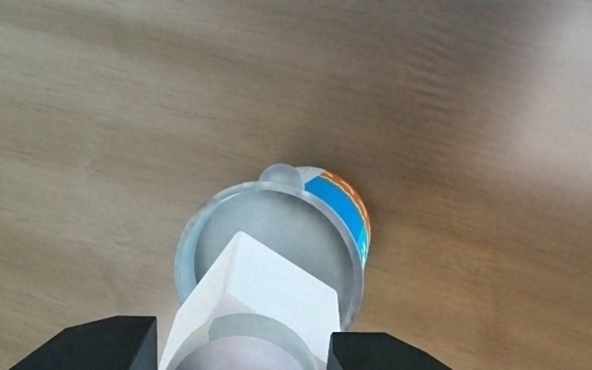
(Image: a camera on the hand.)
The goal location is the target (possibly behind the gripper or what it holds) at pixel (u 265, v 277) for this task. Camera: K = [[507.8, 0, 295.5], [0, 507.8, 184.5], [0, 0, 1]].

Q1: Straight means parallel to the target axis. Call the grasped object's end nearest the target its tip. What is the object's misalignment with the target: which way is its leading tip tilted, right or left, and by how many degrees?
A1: Left, 12 degrees
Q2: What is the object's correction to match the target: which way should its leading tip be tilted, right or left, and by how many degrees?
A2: Right, 12 degrees
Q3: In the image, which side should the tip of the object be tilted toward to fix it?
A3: Right
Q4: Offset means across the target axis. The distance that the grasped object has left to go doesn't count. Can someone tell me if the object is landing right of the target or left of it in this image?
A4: It's landing right of it.
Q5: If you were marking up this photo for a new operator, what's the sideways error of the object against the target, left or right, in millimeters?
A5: Right, 4 mm
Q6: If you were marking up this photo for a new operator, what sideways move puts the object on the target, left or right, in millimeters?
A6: Left, 4 mm
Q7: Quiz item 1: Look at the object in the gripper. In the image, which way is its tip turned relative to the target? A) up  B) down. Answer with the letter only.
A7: B
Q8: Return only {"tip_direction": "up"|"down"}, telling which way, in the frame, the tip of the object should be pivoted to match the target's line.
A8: {"tip_direction": "up"}
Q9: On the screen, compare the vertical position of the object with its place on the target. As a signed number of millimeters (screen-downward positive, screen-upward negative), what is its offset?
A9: +1 mm
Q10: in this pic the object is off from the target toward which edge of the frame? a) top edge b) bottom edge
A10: b
